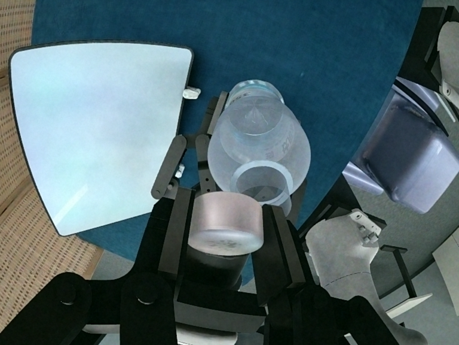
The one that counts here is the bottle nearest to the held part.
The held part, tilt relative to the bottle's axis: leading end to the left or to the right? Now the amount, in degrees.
left, 2°

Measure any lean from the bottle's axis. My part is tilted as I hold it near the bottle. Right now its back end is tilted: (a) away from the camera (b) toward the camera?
a

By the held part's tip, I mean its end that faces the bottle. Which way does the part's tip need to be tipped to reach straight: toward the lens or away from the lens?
Away from the lens, by 15°.

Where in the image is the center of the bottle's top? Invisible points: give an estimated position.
(261, 187)

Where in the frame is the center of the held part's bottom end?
(225, 211)

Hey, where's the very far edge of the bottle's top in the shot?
(259, 210)

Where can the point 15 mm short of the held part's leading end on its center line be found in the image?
(224, 245)

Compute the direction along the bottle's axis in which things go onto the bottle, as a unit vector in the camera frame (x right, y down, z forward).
[0.08, -0.58, 0.81]

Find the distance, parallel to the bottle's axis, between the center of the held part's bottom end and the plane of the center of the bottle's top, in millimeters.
17 mm

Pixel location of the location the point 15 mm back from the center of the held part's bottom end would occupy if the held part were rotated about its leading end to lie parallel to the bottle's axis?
(222, 240)

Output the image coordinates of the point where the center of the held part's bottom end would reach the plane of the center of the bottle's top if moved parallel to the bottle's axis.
(229, 185)

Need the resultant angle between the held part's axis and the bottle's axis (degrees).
15°
